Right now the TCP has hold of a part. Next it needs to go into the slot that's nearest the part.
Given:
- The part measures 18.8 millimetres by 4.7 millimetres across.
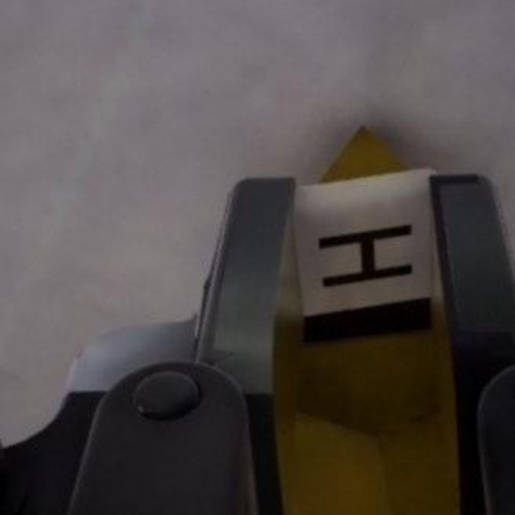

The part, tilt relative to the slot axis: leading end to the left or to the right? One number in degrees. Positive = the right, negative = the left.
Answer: -5

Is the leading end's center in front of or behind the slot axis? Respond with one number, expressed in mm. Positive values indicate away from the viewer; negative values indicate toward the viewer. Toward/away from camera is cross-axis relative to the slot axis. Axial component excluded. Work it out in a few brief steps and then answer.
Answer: Leading end at (367, 295), slot at (371, 317)
Gap along the axis ≈ 4.0 mm
Pushed straight in, it lands at (372, 319)
Its miss has a component of 2.3 px toward the viewer
Scale that way ≈ 5.05 px/mm
Offset = 2.3 / 5.05 = 0.5 mm
=> -0.5

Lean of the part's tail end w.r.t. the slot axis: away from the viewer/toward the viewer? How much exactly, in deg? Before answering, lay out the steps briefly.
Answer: If it were straight, the part would be seen about 52° from end-on
It's seen about 39° from end-on
Its tail end leans 52 - 39 = 13° toward the viewer, so its leading end points away from the viewer
=> 13 degrees toward

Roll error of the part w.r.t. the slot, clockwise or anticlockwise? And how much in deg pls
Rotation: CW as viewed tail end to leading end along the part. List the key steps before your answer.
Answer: Across its leading end, its midline runs from (294, 306) to (440, 283)
Matched to the slot, that would run from (294, 298) to (442, 291)
So it's rolled about 8° anticlockwise
=> 8 degrees anticlockwise

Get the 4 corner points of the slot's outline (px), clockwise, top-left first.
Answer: (292, 309), (450, 291), (455, 326), (290, 345)

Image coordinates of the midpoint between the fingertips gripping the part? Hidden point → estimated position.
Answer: (367, 233)

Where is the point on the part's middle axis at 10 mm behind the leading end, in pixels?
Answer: (364, 241)

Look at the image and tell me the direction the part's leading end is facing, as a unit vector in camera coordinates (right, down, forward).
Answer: [0.09, 0.77, 0.64]

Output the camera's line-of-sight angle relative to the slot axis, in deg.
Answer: 51

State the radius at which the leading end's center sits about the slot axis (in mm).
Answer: 0.5
